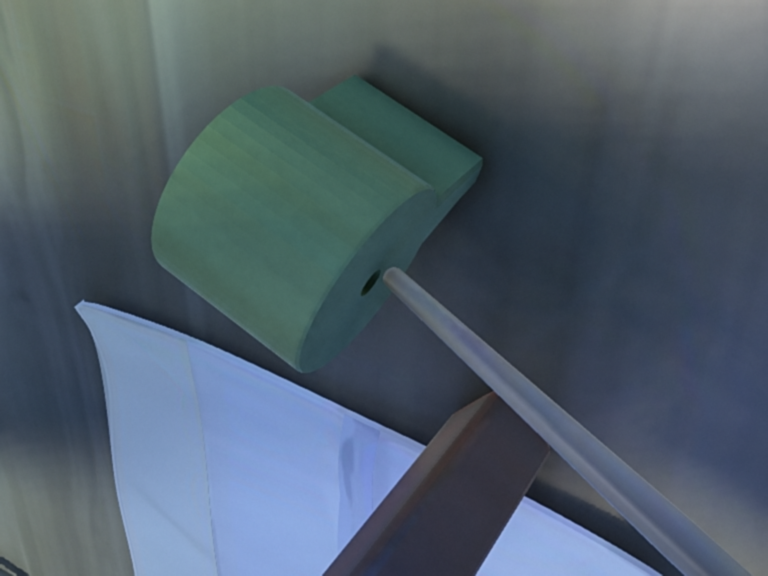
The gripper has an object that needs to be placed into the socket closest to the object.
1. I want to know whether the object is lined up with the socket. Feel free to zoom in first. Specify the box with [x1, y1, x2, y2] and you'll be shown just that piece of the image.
[320, 190, 520, 390]
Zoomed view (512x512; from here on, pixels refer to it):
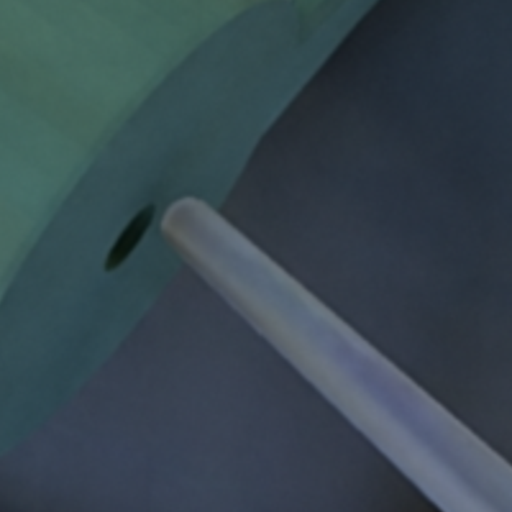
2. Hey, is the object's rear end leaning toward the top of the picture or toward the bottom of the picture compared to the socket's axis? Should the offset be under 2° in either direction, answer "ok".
Down
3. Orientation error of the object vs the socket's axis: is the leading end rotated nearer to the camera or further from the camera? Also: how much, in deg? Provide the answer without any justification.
8° further
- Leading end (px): (171, 209)
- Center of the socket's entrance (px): (130, 237)
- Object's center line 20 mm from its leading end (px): (369, 390)
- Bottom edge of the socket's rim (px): (105, 272)
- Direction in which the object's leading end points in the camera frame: [-0.69, -0.64, 0.35]
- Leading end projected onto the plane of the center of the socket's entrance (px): (152, 195)
